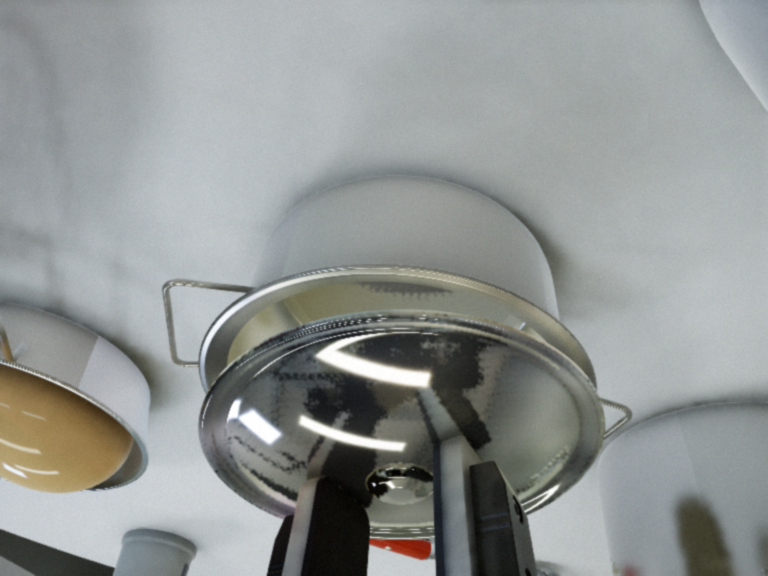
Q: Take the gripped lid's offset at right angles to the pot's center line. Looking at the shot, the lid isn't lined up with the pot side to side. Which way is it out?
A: Right
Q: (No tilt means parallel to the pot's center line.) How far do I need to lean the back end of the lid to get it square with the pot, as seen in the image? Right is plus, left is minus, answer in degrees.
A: -5°
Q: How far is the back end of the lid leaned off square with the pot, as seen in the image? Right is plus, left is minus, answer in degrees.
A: 5°
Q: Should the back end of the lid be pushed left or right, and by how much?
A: Left, 5°
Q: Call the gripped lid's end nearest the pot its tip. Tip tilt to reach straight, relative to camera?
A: 4° toward the camera.
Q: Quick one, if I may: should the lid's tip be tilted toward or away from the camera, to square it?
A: Toward
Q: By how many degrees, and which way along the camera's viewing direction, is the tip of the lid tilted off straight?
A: 4° away from the camera
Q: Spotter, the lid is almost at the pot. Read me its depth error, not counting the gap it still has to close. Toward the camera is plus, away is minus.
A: +3.6 mm
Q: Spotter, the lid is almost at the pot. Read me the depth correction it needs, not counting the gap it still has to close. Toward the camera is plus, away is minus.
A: -3.6 mm
